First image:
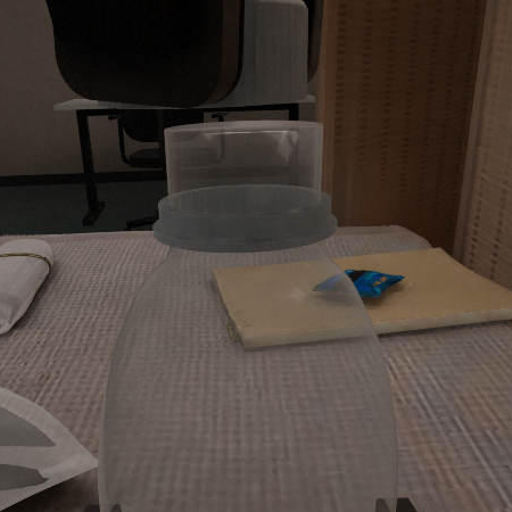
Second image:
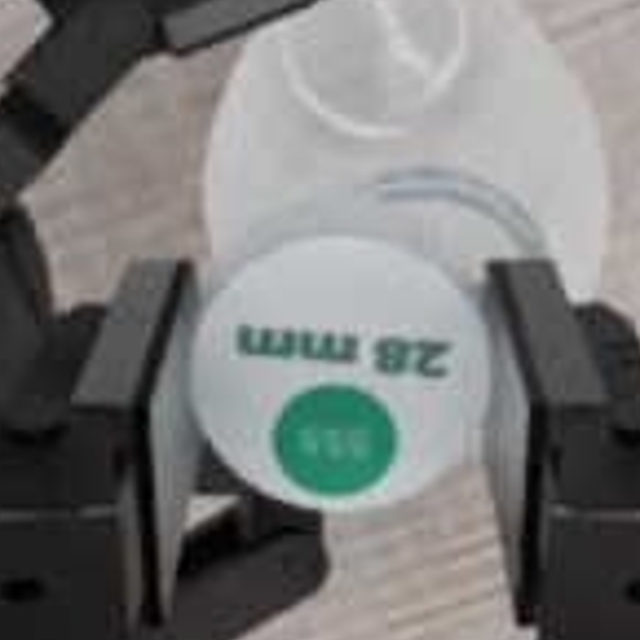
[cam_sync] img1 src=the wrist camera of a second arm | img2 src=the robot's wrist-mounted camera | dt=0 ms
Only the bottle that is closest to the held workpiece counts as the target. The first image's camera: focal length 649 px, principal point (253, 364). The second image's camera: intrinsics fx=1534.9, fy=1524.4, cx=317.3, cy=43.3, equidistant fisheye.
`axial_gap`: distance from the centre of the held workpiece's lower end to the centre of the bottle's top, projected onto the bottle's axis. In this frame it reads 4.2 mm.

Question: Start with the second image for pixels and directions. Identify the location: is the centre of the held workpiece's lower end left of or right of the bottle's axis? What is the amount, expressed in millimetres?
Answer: 10 mm left
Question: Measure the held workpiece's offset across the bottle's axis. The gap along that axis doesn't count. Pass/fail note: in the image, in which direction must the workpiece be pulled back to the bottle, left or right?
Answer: Right
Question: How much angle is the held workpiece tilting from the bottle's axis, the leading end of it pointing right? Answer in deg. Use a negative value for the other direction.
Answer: -0.2
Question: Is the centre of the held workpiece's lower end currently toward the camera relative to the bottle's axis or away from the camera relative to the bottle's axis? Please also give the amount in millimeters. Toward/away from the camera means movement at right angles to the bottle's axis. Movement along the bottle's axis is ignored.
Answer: 3 mm toward
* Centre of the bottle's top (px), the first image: (243, 125)
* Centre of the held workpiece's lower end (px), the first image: (203, 102)
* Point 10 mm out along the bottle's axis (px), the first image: (241, 58)
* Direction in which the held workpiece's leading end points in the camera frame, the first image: [0.03, 0.91, 0.42]
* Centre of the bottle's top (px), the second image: (430, 343)
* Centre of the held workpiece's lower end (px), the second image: (341, 333)
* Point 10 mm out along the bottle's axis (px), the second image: (436, 375)
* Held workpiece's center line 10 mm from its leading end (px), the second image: (341, 365)
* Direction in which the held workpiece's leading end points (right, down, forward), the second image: [0.01, -0.14, 0.99]
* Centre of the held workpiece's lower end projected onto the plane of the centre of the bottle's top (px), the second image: (341, 320)
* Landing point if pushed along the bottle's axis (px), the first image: (205, 131)
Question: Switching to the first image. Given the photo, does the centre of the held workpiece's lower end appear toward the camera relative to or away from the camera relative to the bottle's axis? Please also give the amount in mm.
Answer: 8 mm toward
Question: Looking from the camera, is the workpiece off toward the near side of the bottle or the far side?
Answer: Near side
